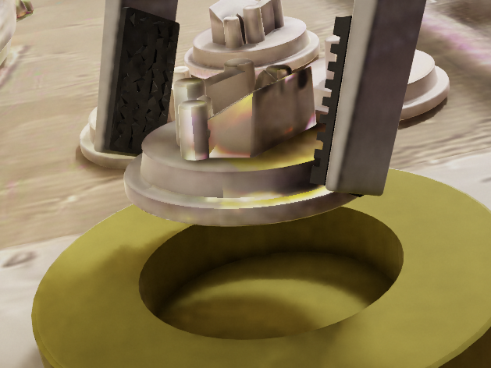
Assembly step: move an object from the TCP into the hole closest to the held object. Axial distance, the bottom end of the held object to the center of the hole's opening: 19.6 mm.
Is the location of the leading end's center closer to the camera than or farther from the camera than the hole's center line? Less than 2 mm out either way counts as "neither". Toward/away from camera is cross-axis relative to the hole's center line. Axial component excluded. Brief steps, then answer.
Leading end at (250, 178), hole at (269, 263)
Gap along the axis ≈ 19.6 mm
Pushed straight in, it lands at (260, 242)
Its miss has a component of 22.1 px farther from the camera
Scale that way ≈ 1.77 px/mm
Offset = 22.1 / 1.77 = 12.5 mm
So: Farther
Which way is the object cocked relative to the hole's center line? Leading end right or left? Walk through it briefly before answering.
Leading end at (250, 178)
20 mm back along its center line: (245, 106)
If it were straight, that would be at (240, 108)
The difference has a component of 5.3 px right
At about 3.86 px/mm, that's 5.3 / 3.86 = 1.4 mm
Its rear end leans asin(1.4 / 20) = 4° that way, so its leading end points left
So: Left
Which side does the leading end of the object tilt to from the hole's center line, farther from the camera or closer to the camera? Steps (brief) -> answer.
Leading end at (250, 178)
20 mm back along its center line: (245, 106)
If it were straight, that would be at (240, 108)
The difference has a component of 2.3 px farther from the camera
At about 1.37 px/mm, that's 2.3 / 1.37 = 1.7 mm
Its rear end leans asin(1.7 / 20) = 5° that way, so its leading end points closer to the camera
So: Closer
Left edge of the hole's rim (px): (138, 282)
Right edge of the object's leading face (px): (375, 168)
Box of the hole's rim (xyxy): [138, 202, 403, 339]
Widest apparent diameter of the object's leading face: 252 px
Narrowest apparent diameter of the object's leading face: 86 px
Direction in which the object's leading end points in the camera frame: [0.07, 0.89, 0.45]
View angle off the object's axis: 70 degrees
